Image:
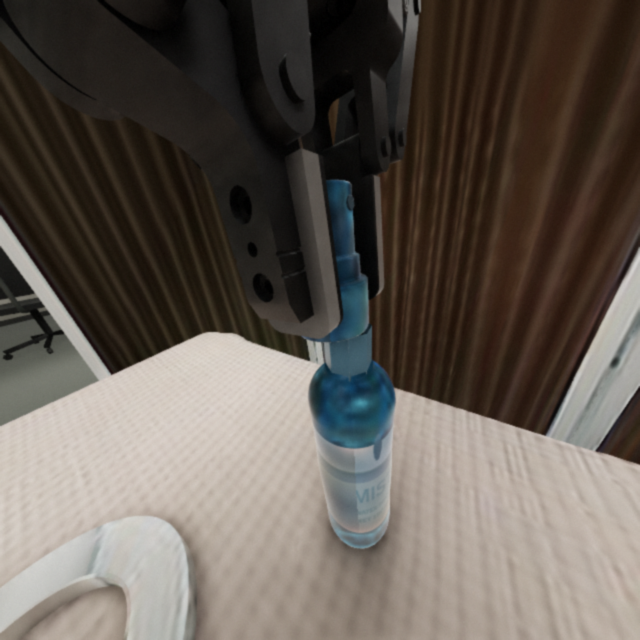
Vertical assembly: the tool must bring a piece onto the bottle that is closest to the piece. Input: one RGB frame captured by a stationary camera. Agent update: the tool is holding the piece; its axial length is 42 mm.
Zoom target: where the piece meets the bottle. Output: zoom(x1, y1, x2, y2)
zoom(260, 240, 410, 390)
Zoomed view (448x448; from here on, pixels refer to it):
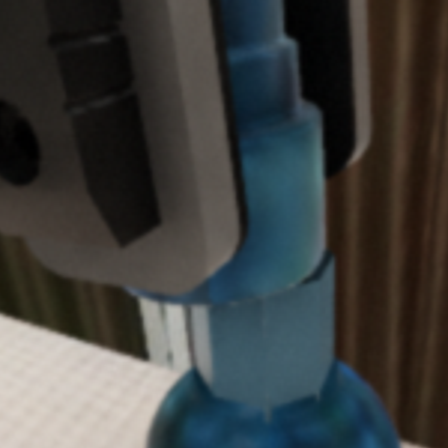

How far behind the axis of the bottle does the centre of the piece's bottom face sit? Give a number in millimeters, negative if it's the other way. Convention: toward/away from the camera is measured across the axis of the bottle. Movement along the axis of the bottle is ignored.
-7.4

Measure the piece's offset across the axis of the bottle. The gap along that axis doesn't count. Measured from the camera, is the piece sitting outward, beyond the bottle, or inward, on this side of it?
Inward

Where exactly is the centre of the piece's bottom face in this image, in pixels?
(216, 258)

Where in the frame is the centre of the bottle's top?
(258, 256)

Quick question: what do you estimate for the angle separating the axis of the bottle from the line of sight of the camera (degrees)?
63.6

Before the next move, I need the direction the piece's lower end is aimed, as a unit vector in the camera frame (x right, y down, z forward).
[0.09, 0.92, 0.39]

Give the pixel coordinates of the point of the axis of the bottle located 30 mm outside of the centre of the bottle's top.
(244, 12)

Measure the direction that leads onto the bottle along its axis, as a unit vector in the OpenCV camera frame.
[0.10, 0.91, 0.41]

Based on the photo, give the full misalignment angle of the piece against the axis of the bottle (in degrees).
1.2
